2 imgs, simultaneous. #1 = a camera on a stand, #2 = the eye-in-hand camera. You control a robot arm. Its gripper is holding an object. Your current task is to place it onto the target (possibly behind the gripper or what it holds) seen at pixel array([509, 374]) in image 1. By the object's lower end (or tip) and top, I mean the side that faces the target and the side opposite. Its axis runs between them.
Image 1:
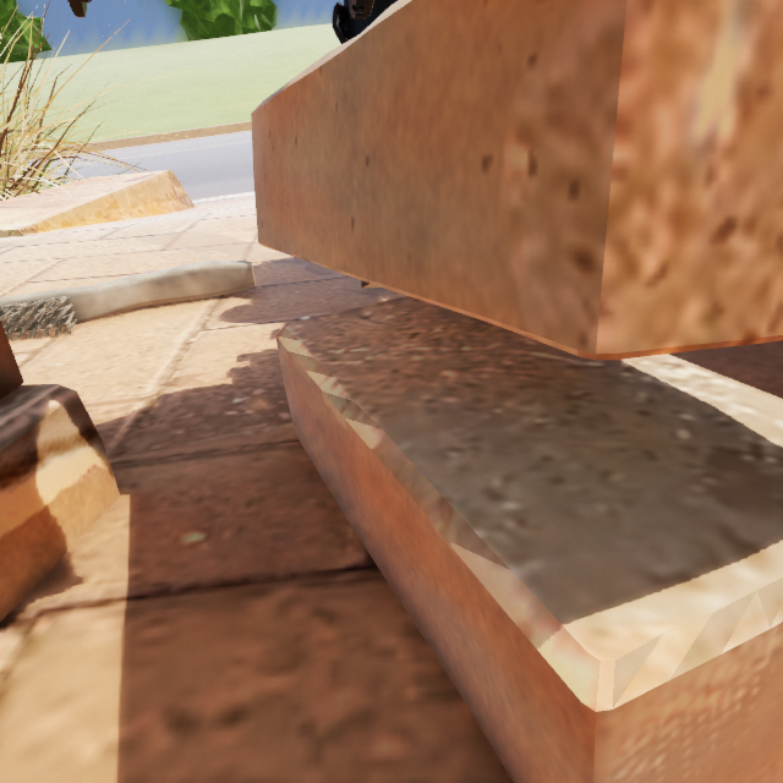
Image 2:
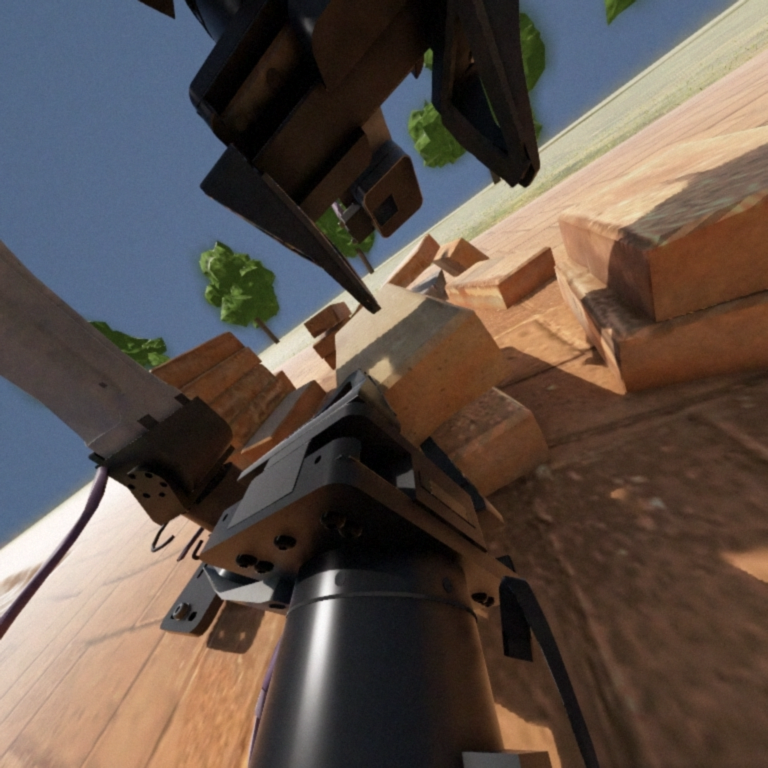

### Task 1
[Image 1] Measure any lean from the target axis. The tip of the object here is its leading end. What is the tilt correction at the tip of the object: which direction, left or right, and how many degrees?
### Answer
Right, 4.7°

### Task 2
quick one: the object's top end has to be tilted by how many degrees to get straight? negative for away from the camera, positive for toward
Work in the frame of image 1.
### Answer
+8.8°

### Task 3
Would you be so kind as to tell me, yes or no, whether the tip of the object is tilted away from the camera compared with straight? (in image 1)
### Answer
No

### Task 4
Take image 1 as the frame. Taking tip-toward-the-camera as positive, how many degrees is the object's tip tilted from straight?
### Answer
8.8 degrees
